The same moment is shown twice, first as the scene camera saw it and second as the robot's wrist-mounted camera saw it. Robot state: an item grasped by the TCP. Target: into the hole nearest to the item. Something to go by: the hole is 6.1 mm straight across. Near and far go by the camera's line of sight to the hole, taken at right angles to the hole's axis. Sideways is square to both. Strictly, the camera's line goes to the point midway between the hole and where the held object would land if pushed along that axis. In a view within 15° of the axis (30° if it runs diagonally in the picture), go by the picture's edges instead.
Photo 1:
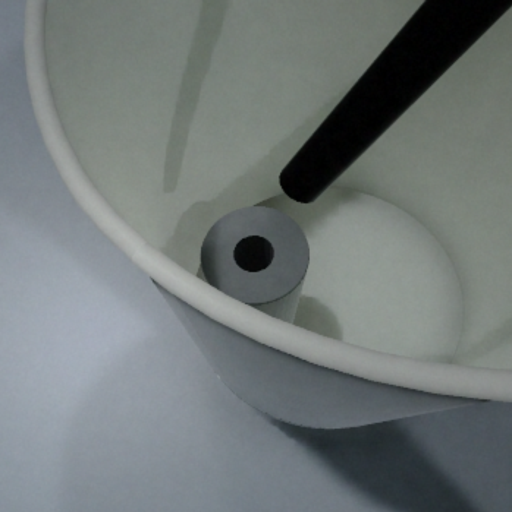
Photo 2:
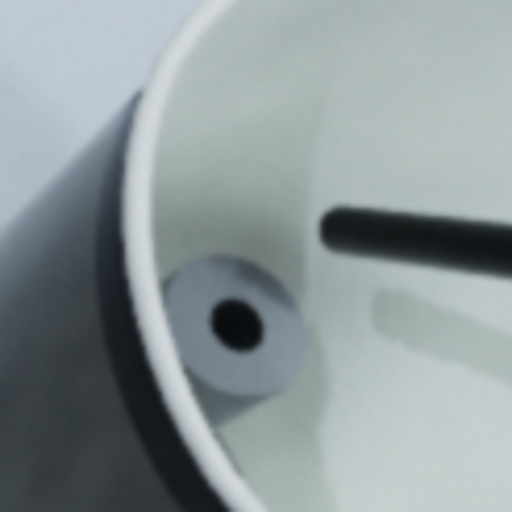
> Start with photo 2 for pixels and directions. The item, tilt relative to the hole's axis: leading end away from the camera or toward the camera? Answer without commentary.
away
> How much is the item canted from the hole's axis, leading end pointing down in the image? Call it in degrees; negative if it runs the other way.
-17
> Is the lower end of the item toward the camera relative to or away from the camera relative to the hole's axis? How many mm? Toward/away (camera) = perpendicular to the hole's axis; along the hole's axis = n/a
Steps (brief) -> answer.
Photo 2: leading end at (342, 230), hole at (237, 325)
Photo 1: leading end at (299, 184), hole at (253, 253)
Let g be the gap along the axis, d the offset away from photo 2's camera, and s the offset downward in photo 2
s ≈ -1.9 mm
In photo 2 it looks 13.1 mm out along the axis: 0.61 g + 0.8 d + 0.01 s = 13.1
In photo 1 it looks 4.6 mm across the axis (right is positive): -0.94 d + 0.33 s = 4.6
Solving: g = 28.8 mm, d = -5.6 mm
Answer: toward, 5.6 mm
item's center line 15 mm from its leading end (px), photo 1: (397, 78)
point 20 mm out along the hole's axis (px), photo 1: (254, 193)
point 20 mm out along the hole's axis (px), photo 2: (341, 255)
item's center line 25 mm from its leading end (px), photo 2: (468, 246)
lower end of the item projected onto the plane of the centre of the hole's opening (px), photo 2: (189, 335)
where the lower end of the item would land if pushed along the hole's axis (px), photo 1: (284, 275)
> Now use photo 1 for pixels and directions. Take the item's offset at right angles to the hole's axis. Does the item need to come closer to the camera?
No.
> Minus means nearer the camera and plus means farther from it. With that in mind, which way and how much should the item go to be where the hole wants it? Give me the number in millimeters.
+3.3 mm
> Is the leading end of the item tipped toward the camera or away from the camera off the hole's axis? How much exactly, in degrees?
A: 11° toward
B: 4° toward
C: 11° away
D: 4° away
A
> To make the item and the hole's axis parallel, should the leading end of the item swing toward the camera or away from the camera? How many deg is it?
away, 11°
